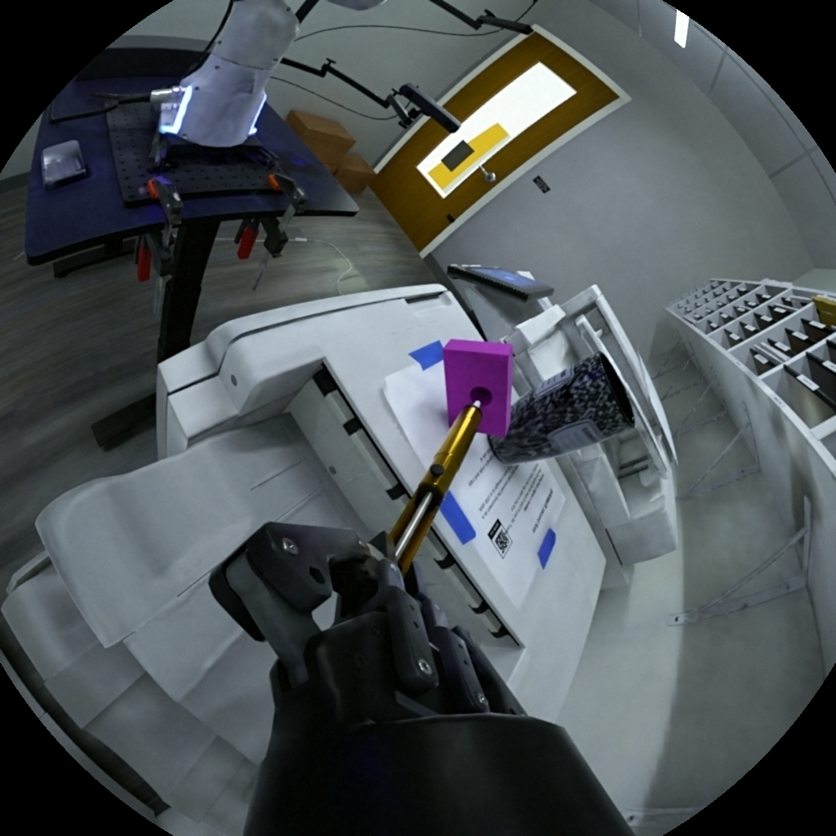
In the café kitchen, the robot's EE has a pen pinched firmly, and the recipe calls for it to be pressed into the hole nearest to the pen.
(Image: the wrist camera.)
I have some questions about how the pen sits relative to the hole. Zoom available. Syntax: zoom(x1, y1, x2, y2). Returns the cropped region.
zoom(430, 350, 530, 450)
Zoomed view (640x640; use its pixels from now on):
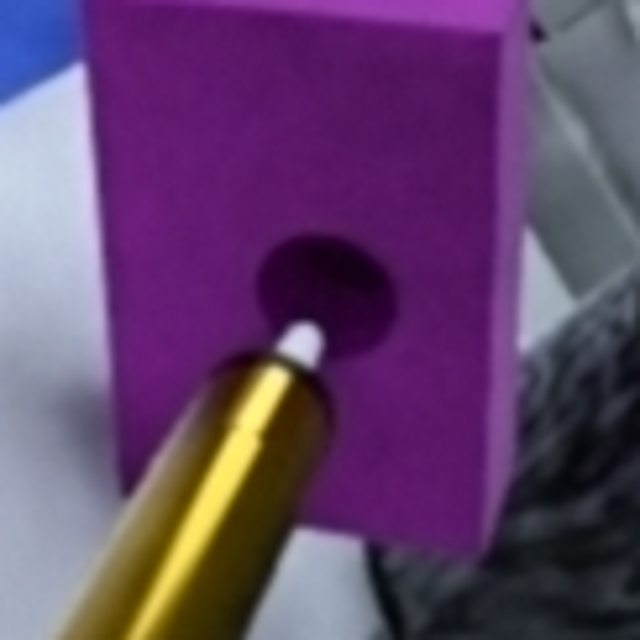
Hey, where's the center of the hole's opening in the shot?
[326, 298]
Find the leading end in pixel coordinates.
[304, 340]
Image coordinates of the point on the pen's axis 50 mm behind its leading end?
[208, 528]
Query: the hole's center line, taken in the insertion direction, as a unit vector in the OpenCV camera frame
[0.40, -0.57, 0.71]
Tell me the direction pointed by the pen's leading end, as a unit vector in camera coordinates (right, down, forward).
[0.38, -0.49, 0.78]
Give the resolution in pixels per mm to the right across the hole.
6.9
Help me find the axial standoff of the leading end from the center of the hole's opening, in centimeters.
1.13 cm
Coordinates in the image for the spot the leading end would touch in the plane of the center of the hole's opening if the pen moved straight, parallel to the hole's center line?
[325, 298]
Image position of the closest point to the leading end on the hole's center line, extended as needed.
[305, 340]
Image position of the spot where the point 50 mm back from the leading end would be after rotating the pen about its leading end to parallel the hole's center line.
[194, 558]
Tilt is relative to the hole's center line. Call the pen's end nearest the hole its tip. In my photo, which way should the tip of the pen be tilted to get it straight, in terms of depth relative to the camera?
Toward the camera
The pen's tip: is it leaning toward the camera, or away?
away
